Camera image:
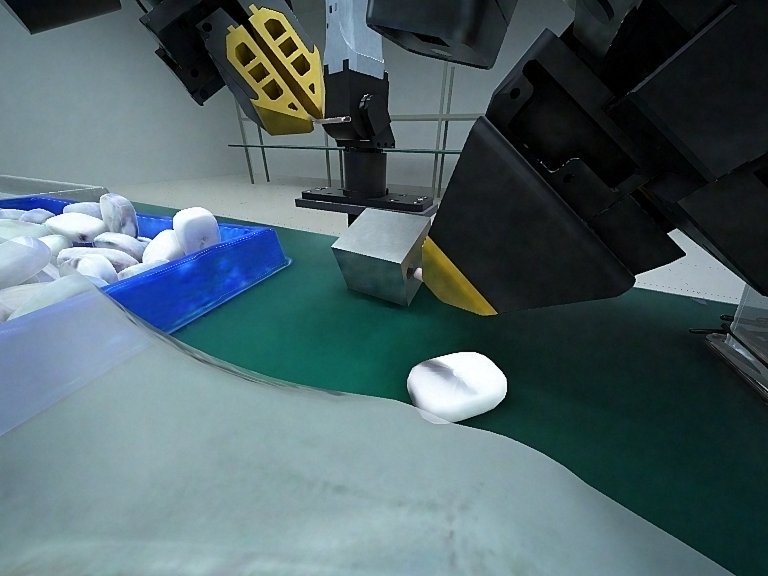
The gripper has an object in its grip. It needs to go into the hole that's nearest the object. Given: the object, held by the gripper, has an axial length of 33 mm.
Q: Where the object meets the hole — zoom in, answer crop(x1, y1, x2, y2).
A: crop(360, 220, 460, 320)
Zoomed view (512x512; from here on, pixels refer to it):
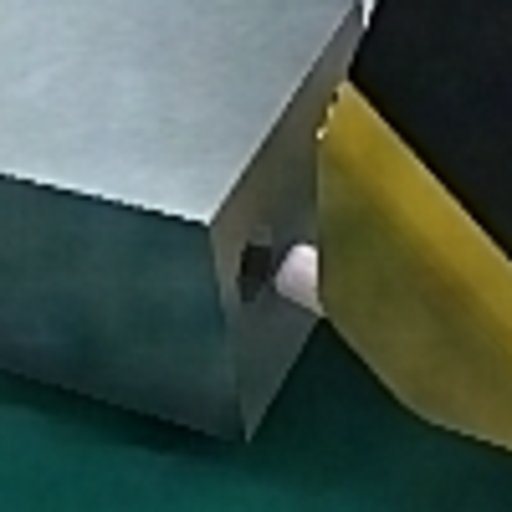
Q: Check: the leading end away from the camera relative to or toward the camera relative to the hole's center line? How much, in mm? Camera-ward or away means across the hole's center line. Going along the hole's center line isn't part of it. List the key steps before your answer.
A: Leading end at (287, 265), hole at (255, 264)
Gap along the axis ≈ 4.9 mm
Pushed straight in, it lands at (242, 254)
Its miss has a component of 15.0 px toward the camera
Scale that way ≈ 3.63 px/mm
Offset = 15.0 / 3.63 = 4.1 mm
=> Toward, 4.1 mm
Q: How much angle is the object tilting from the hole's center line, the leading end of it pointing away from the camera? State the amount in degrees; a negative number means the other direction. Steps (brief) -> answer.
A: If it were straight, the object would be seen about 70° from end-on
It's seen about 77° from end-on
Its back end leans 77 - 70 = 7° away from the camera, so its leading end points toward the camera
=> -7
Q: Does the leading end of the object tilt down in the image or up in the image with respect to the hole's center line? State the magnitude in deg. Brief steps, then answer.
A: Leading end at (287, 265)
10 mm back along its center line: (376, 312)
If it were straight, that would be at (383, 289)
The difference has a component of 24.4 px down in the image
At about 10.45 px/mm, that's 24.4 / 10.45 = 2.3 mm
Its back end leans asin(2.3 / 10) = 13° that way, so its leading end points up in the image
=> Up, 13°
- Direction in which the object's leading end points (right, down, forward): [-0.83, -0.48, 0.31]
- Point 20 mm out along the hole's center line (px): (443, 311)
